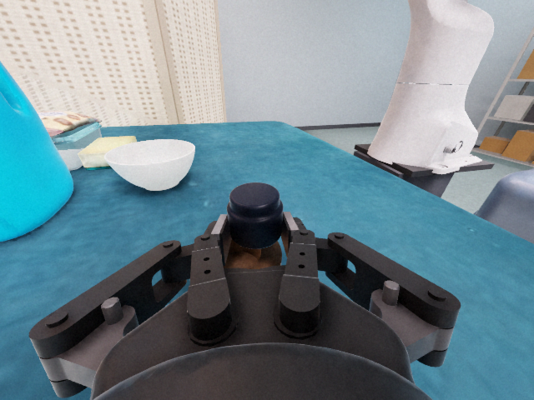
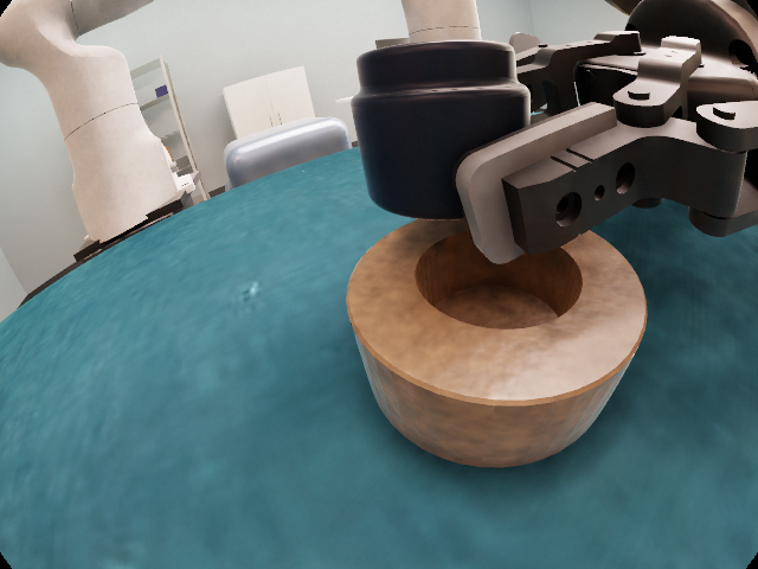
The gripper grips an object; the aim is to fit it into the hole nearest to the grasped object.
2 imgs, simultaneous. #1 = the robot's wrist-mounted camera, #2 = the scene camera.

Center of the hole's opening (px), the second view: x=499, y=267
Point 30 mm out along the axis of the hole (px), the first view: x=232, y=221
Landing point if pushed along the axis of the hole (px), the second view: x=451, y=242

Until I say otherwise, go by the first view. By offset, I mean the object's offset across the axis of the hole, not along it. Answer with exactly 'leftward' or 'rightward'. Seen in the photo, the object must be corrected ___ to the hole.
leftward

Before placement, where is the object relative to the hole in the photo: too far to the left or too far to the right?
It's too far to the right.
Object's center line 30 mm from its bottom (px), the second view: x=436, y=66
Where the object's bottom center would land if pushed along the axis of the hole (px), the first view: x=256, y=246
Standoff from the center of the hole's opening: 16 mm
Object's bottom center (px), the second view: x=447, y=187
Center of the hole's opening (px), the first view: x=235, y=251
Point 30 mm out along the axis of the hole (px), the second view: x=500, y=141

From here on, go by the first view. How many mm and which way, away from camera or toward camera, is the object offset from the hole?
4 mm away from the camera.
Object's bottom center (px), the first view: x=256, y=231
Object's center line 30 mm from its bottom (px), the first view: x=254, y=198
